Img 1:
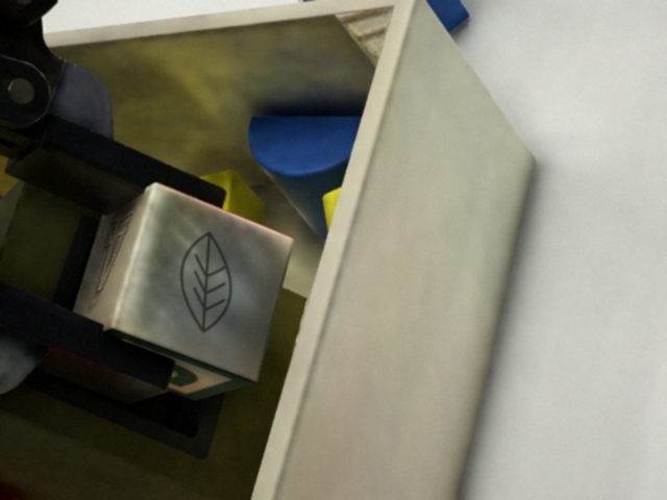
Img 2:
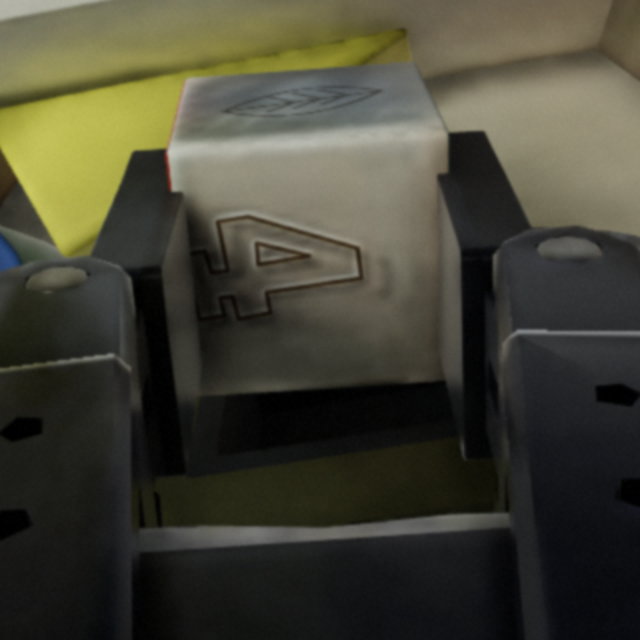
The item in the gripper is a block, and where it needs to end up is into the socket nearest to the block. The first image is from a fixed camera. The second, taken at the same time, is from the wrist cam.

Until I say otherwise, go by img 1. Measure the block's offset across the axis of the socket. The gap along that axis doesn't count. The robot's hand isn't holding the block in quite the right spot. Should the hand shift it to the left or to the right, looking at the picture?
It should shift it to the right.
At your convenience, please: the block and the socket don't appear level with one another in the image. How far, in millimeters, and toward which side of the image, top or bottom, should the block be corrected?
Toward the bottom, 3.6 mm
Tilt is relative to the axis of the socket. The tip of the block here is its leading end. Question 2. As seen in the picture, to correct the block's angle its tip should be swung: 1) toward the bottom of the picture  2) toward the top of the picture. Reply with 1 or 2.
1
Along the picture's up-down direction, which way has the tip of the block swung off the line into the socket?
Upward
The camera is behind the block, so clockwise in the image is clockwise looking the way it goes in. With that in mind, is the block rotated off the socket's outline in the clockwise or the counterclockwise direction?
It's rotated off in the counterclockwise direction.
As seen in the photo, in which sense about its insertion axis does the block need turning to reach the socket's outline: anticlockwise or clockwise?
clockwise
